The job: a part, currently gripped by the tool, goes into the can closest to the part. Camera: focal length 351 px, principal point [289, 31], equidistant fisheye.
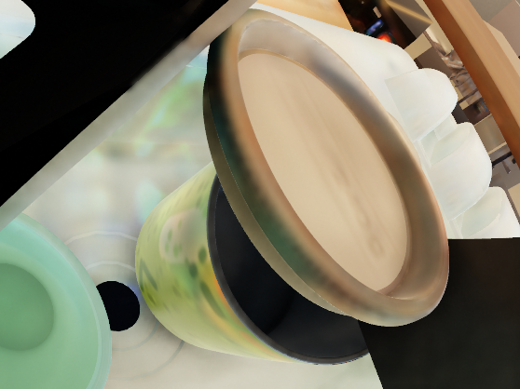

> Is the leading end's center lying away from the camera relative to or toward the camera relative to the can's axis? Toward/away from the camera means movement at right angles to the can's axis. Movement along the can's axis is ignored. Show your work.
Leading end at [326, 165], can at [332, 233]
Gap along the axis ≈ 15.0 mm
Pushed straight in, it lands at [281, 190]
Its miss has a component of 28.3 px toward the camera
Scale that way ≈ 3.25 px/mm
Offset = 28.3 / 3.25 = 8.7 mm
Answer: toward

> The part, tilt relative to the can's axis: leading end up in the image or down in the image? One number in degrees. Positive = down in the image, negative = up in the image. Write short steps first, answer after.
Leading end at [326, 165]
10 mm back along its center line: [368, 138]
If it were straight, that would be at [363, 143]
The difference has a component of 3.6 px up in the image
At about 5.43 px/mm, that's 3.6 / 5.43 = 0.7 mm
Its back end leans asin(0.7 / 10) = 4° that way, so its leading end points down in the image
Answer: +4

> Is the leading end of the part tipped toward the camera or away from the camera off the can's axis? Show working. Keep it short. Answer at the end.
If it were straight, the part would be seen about 49° from end-on
It's seen about 64° from end-on
Its back end leans 64 - 49 = 15° away from the camera, so its leading end points toward the camera
Answer: toward

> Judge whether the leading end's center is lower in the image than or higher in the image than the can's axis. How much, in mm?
higher, 14.1 mm

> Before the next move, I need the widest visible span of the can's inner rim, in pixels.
240 px

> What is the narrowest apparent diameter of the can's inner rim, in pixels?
186 px

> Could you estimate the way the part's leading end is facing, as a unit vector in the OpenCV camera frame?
[-0.72, 0.63, 0.31]
